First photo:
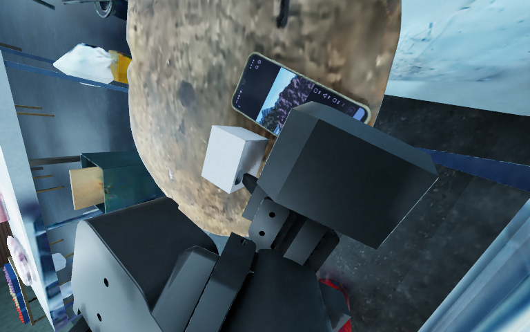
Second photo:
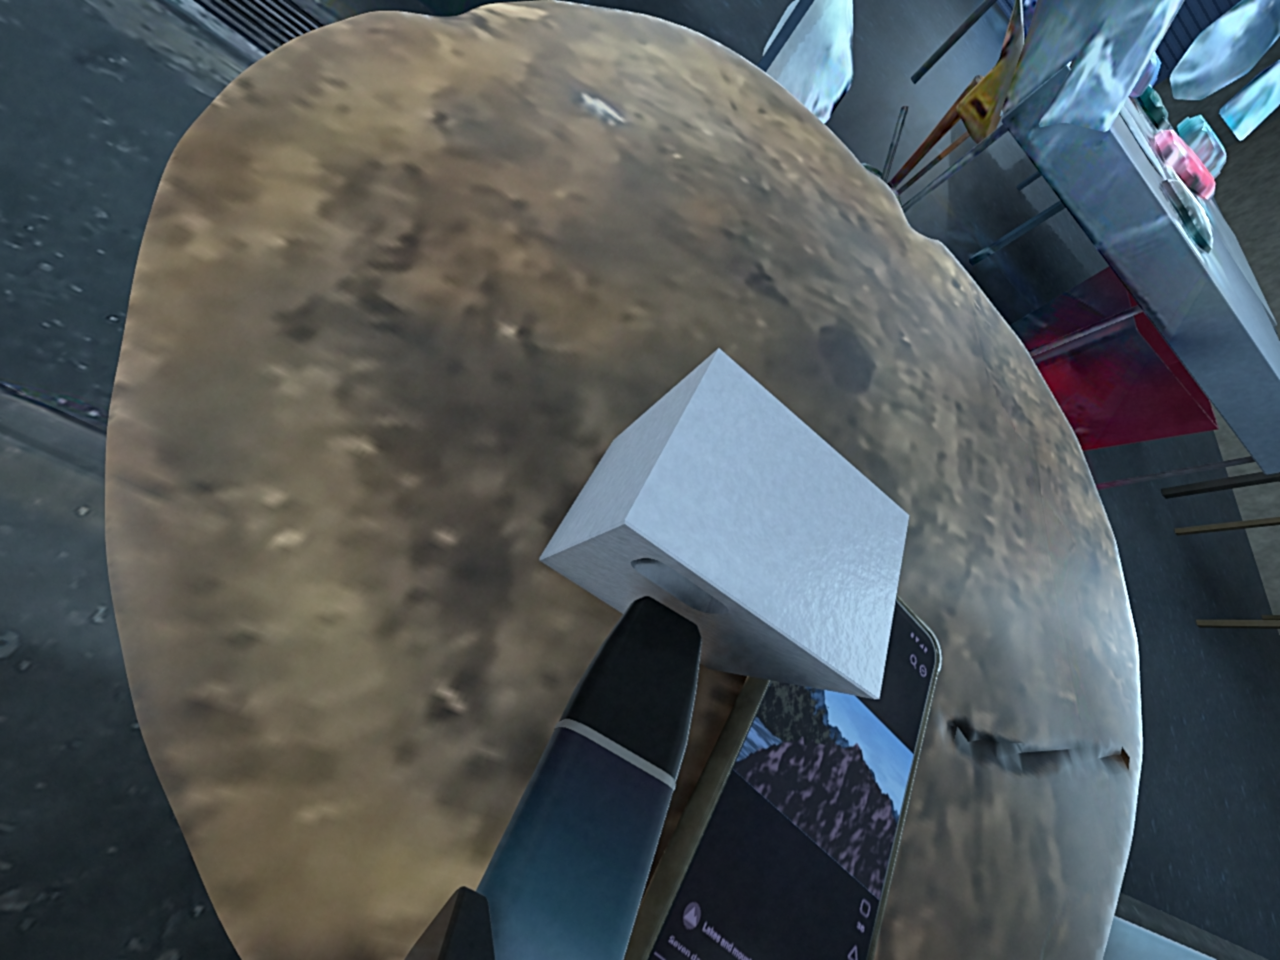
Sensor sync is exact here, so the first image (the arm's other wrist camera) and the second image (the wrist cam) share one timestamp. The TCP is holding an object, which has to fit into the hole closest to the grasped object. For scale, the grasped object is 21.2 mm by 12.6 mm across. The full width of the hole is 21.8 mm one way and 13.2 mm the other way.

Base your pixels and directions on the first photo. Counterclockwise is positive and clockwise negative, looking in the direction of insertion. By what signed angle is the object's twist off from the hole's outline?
+12°

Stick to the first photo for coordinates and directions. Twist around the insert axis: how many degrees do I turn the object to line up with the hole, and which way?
12°, clockwise

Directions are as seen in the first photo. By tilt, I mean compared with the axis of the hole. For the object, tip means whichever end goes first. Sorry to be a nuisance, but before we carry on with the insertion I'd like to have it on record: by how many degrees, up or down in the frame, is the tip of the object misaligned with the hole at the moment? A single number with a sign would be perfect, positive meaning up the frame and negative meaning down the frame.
+8°

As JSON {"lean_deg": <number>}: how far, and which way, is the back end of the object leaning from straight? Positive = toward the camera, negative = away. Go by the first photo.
{"lean_deg": 8}

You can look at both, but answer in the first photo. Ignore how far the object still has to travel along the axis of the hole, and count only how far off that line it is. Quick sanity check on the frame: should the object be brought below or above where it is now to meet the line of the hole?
Below

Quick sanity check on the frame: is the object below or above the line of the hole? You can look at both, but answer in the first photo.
Above

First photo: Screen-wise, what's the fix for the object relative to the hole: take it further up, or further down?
Take it further down on the screen.

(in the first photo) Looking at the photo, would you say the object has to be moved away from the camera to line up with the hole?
No

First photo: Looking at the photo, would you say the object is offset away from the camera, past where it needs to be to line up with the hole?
Yes

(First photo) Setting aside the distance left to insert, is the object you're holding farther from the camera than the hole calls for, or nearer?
Farther
